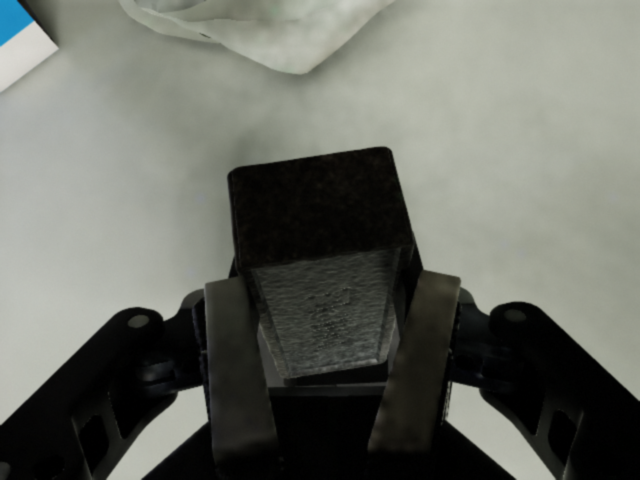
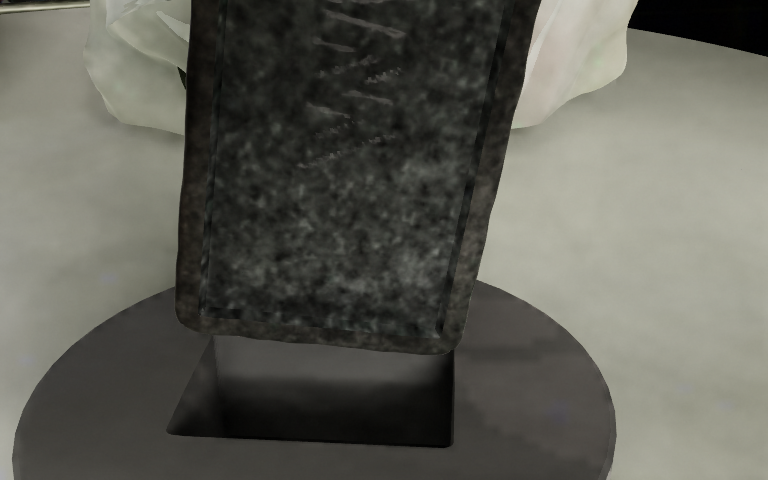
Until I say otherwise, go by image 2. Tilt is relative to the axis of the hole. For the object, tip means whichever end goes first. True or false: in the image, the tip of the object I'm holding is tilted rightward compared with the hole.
False

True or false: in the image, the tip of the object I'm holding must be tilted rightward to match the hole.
True

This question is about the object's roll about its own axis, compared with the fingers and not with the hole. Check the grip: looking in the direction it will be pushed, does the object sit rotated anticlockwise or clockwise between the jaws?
It sits rotated anticlockwise between the jaws.

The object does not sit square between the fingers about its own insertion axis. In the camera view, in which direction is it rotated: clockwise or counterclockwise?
Counterclockwise

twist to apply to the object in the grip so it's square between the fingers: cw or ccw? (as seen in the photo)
cw

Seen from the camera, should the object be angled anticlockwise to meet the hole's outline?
No
